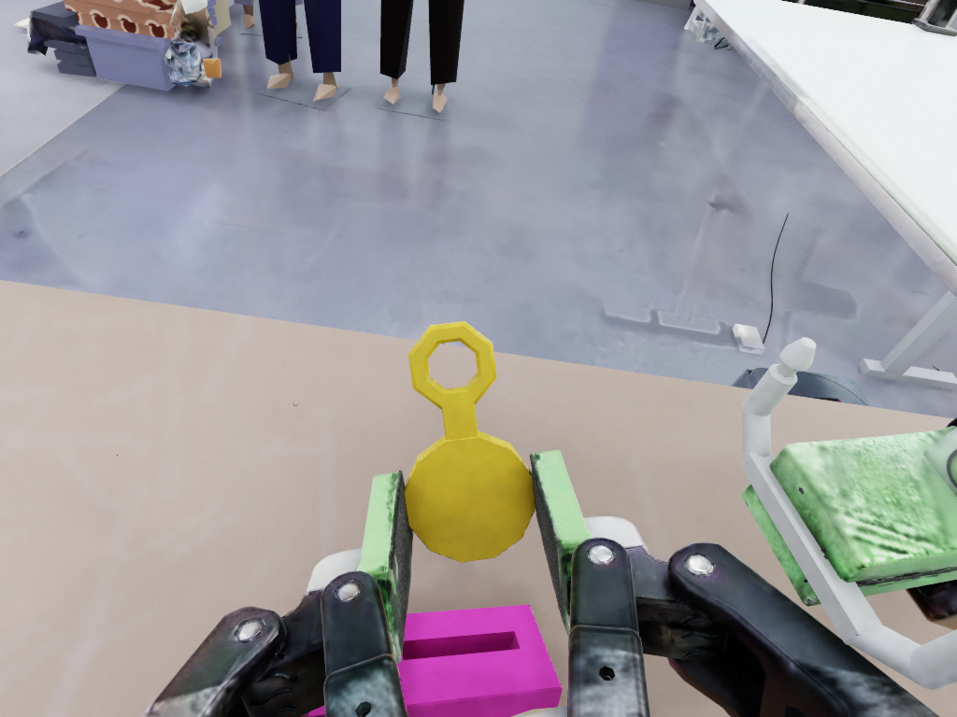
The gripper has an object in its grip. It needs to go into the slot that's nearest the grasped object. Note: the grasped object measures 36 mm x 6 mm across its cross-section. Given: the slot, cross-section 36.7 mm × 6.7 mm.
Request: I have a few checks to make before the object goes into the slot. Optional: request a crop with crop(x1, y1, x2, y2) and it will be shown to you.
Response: crop(240, 157, 800, 717)
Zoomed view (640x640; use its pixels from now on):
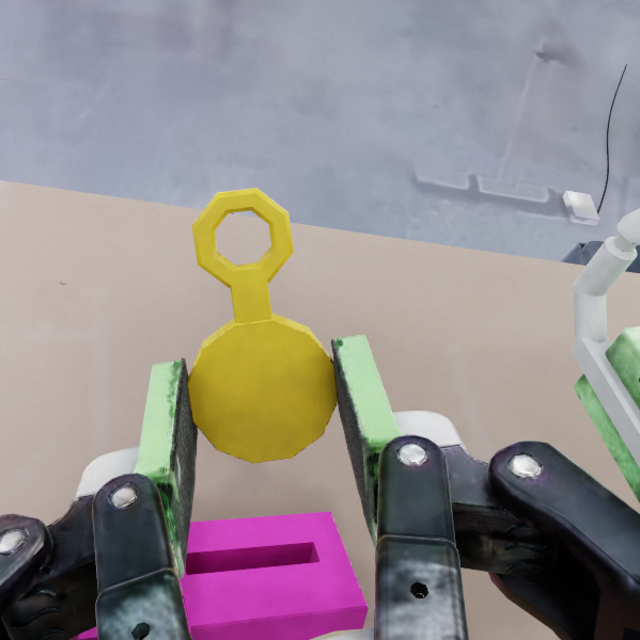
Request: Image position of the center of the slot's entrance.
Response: (252, 557)
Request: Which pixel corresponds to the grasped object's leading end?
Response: (271, 455)
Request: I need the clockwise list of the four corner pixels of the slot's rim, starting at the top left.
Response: (183, 553), (313, 541), (320, 562), (186, 575)
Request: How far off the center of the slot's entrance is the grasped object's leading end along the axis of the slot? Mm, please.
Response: 34.5 mm
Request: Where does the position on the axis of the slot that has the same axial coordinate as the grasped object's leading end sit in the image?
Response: (269, 456)
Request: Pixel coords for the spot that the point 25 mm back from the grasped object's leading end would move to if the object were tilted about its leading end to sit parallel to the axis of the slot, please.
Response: (285, 372)
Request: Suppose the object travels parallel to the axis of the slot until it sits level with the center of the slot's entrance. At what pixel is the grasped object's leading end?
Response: (254, 556)
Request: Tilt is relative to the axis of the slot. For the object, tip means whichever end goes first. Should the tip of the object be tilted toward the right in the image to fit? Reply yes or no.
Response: no
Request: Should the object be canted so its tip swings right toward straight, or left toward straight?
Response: Left
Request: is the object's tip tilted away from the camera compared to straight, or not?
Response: no
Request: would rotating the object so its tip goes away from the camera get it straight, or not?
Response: yes
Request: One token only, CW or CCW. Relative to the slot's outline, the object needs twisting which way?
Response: CCW
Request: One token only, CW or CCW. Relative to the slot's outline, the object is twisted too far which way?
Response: CW
